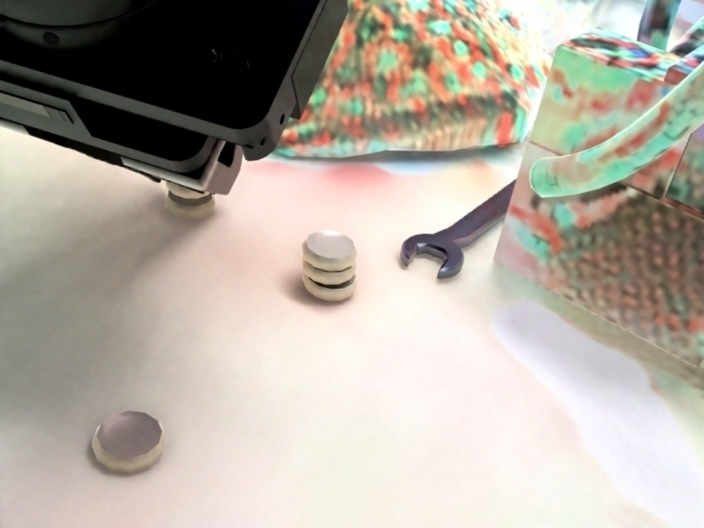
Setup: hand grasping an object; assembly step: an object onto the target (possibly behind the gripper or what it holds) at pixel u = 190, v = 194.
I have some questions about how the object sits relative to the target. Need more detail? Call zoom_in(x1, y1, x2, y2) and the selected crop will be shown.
zoom_in(140, 130, 240, 230)
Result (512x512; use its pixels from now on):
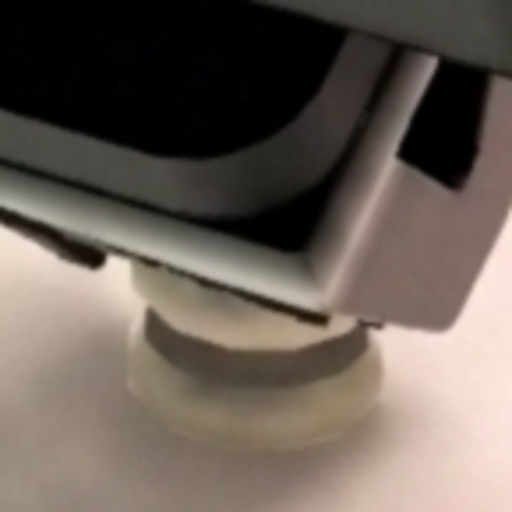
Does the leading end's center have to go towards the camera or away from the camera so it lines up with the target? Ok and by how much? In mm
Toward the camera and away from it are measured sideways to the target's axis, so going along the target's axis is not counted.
0.2 mm towards
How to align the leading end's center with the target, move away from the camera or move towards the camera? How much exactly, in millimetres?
0.2 mm towards
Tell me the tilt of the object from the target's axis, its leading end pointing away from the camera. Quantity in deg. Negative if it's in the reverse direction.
3
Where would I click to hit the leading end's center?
(260, 283)
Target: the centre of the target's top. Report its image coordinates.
(257, 329)
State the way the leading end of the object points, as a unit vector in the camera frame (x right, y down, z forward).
[-0.12, 0.77, 0.63]
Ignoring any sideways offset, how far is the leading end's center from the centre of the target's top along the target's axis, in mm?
3.3 mm
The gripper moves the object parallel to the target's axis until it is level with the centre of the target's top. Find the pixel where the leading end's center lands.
(258, 327)
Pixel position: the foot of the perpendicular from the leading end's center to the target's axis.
(259, 285)
